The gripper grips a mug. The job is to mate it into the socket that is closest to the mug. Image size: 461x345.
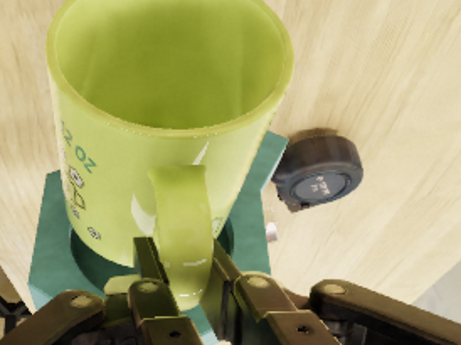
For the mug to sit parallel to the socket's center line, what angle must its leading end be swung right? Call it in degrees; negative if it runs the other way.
+1
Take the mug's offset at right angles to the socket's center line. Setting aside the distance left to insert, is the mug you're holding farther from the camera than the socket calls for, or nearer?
Farther
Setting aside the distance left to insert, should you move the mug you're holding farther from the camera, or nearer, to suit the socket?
Nearer
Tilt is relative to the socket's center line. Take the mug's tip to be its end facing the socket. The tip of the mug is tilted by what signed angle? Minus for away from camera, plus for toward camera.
-2°
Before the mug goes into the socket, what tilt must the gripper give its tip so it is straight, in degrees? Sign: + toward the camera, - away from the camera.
+2°
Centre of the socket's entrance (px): (151, 231)
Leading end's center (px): (145, 196)
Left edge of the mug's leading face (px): (66, 185)
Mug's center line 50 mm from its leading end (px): (155, 130)
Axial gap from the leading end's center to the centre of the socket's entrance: 17.8 mm
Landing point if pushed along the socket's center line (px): (143, 215)
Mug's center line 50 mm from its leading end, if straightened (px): (154, 127)
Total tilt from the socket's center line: 2 deg
